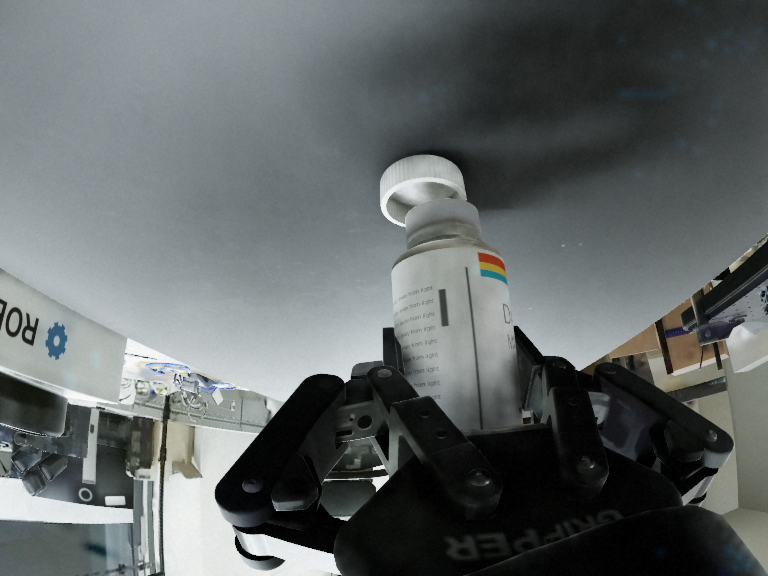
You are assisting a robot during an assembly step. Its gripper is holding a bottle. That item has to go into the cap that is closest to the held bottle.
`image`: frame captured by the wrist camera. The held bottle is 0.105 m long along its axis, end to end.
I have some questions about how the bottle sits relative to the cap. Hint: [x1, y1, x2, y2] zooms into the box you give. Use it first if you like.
[270, 140, 610, 480]
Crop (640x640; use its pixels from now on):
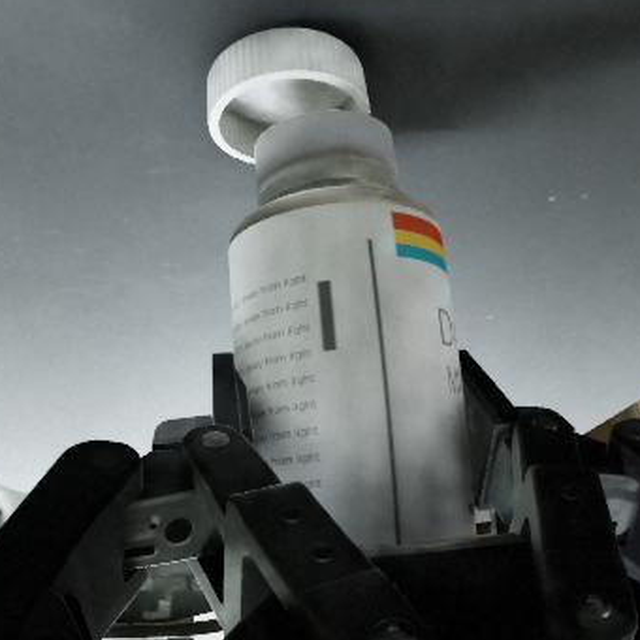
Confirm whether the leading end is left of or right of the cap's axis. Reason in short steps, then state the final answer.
Leading end at (323, 147), cap at (289, 123)
Gap along the axis ≈ 3.2 mm
Pushed straight in, it lands at (322, 136)
Its miss has a component of 30.8 px right
Scale that way ≈ 4.02 px/mm
Offset = 30.8 / 4.02 = 7.7 mm
So: Right
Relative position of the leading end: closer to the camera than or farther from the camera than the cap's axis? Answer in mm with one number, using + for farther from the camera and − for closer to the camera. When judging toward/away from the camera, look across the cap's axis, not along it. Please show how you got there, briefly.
Leading end at (323, 147), cap at (289, 123)
Gap along the axis ≈ 3.2 mm
Pushed straight in, it lands at (322, 136)
Its miss has a component of 16.5 px farther from the camera
Scale that way ≈ 2.32 px/mm
Offset = 16.5 / 2.32 = 7.1 mm
So: 7.1
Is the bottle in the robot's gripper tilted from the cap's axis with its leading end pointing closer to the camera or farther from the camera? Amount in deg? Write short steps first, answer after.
Leading end at (323, 147)
50 mm back along its center line: (344, 342)
If it were straight, that would be at (344, 337)
The difference has a component of 6.3 px farther from the camera
At about 1.43 px/mm, that's 6.3 / 1.43 = 4.4 mm
Its back end leans asin(4.4 / 50) = 5° that way, so its leading end points closer to the camera
So: Closer, 5°
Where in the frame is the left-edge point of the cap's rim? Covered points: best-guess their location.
(218, 131)
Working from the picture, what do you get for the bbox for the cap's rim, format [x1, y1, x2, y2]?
[218, 78, 361, 162]
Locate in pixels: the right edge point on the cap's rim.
(361, 116)
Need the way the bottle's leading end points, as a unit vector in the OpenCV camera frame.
[-0.04, -0.94, 0.33]
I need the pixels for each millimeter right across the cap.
4.1
